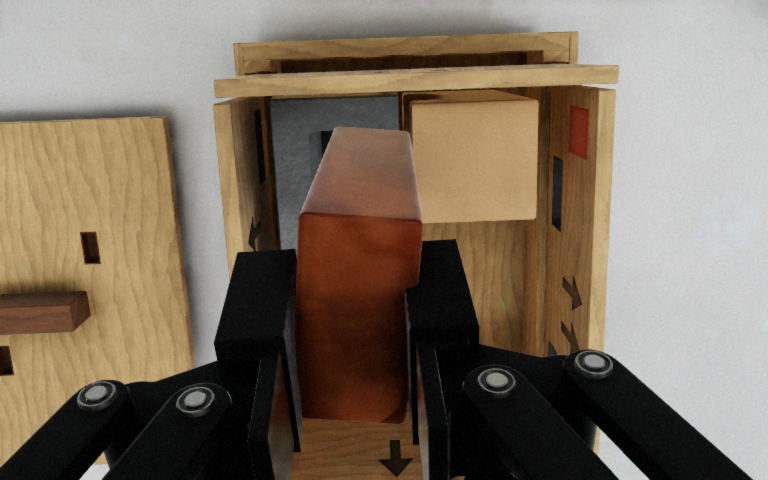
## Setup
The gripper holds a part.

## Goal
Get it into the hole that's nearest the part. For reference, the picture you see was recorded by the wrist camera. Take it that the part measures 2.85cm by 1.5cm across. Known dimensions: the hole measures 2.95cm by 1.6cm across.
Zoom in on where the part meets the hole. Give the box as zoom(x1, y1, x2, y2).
zoom(170, 70, 530, 430)
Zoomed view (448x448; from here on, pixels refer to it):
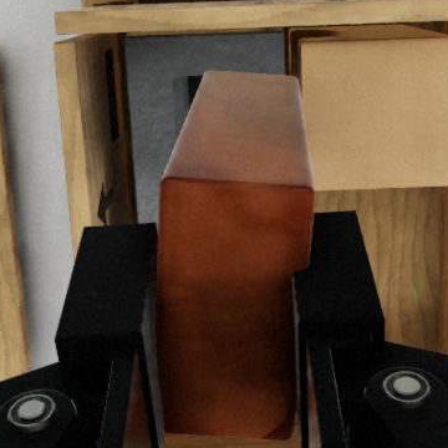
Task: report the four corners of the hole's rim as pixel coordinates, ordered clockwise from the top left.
[172, 76], [257, 73], [262, 224], [181, 227]
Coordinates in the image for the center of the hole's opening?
[218, 152]
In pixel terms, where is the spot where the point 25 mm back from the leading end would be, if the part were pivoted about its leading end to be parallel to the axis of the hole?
[244, 193]
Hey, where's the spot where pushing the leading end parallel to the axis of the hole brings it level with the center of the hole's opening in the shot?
[247, 133]
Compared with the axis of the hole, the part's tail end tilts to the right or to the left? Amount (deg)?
1° left
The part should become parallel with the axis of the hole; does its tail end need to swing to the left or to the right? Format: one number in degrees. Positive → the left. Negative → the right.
-1
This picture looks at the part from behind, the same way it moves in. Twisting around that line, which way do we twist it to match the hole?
Counterclockwise.
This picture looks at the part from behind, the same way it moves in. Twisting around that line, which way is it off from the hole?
Clockwise.
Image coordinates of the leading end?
[246, 158]
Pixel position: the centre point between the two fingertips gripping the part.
[224, 280]
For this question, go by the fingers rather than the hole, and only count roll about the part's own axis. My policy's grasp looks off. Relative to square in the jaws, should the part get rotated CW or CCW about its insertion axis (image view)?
CCW
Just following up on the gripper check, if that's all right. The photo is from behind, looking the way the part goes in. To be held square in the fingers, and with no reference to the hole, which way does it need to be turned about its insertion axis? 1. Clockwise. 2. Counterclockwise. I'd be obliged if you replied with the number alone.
2
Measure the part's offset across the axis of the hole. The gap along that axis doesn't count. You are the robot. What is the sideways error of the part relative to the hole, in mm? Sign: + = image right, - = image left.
+5.6 mm
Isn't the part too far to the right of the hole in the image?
Yes
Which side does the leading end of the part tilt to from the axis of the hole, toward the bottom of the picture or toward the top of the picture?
Up
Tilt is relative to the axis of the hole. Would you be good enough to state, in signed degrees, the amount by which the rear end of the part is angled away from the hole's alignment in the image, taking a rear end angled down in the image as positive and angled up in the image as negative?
+5°
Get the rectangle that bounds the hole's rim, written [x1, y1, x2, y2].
[172, 73, 262, 227]
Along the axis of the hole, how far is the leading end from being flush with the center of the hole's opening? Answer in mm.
Can't tell exactly when looking along the axis: probably 19 to 37 mm. A look from the side would help.
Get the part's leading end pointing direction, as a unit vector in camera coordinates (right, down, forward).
[0.01, -0.33, 0.94]
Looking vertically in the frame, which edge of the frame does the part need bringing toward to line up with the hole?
The bottom edge
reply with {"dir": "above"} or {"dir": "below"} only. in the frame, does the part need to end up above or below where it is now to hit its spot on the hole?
{"dir": "below"}
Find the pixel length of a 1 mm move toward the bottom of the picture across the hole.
5.1
